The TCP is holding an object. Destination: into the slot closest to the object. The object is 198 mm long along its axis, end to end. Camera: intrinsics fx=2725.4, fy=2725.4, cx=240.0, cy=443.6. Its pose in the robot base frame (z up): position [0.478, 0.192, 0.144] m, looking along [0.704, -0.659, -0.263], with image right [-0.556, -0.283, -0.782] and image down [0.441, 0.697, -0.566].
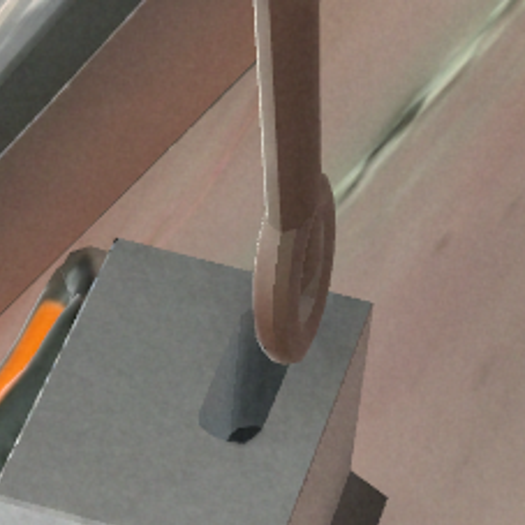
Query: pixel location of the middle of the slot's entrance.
(250, 372)
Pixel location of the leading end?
(297, 345)
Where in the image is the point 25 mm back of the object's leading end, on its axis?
(292, 213)
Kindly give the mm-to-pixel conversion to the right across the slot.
6.6
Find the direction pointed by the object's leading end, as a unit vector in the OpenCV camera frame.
[0.04, 0.72, 0.70]
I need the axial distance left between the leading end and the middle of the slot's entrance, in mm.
10
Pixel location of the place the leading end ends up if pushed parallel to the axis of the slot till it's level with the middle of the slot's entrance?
(292, 392)
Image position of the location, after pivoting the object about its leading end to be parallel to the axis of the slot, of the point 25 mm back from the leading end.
(311, 221)
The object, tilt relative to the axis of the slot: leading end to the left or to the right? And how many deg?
6° right
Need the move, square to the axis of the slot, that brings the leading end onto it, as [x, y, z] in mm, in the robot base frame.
[3.7, -1.7, 6.0]
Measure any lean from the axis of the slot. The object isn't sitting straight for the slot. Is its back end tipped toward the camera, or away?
Away
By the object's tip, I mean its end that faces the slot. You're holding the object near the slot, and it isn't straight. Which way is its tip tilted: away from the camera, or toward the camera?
toward
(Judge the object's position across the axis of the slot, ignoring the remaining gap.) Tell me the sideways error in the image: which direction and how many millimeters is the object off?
Right, 7 mm
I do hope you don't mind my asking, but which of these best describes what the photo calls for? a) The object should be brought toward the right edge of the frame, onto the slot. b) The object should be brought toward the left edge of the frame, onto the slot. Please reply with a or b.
b
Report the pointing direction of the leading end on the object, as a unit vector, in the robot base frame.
[0.78, 0.03, -0.62]
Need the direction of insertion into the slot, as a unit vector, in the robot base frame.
[0.85, 0.00, -0.52]
